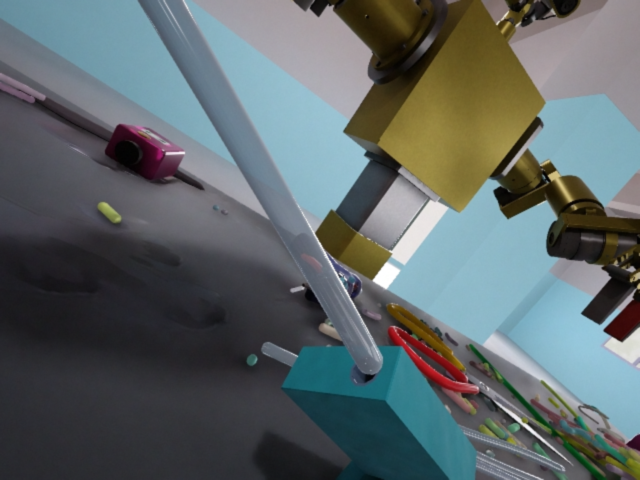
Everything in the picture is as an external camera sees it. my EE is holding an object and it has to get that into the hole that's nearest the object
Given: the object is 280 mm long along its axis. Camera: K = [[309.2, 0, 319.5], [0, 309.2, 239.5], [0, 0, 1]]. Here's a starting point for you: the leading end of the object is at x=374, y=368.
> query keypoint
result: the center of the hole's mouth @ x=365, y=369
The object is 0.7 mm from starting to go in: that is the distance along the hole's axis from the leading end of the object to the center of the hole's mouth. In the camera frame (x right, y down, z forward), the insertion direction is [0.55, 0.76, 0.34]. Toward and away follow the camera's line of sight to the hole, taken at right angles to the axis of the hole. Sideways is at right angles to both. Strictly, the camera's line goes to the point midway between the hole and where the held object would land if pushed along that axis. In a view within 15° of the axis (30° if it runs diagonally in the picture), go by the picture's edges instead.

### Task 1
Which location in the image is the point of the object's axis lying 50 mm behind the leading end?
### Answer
x=277, y=200
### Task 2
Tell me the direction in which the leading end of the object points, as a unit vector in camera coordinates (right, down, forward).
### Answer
[0.46, 0.83, 0.31]
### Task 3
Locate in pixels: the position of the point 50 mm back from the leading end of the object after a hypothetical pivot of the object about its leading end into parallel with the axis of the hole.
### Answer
x=254, y=216
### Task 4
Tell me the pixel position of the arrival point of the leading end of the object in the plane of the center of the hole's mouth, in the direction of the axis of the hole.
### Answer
x=375, y=370
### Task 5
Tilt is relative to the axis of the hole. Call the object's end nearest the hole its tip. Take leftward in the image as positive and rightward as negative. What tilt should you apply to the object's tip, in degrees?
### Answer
-7°
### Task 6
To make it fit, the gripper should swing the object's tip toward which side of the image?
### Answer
Right
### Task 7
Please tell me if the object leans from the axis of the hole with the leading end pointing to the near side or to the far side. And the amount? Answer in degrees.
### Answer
near side, 1°
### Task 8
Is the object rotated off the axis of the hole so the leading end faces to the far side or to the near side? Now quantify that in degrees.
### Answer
near side, 1°
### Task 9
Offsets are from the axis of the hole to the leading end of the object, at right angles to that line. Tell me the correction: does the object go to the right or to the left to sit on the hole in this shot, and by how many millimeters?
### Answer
To the left, 2.0 millimeters
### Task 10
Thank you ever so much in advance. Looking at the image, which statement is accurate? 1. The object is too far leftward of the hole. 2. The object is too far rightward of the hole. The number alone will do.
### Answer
2
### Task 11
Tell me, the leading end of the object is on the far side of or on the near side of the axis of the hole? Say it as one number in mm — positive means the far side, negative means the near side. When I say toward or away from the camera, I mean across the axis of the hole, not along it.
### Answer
-2.7
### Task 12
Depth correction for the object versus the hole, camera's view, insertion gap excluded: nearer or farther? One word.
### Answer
farther
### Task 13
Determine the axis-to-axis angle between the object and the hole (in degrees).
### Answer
7°
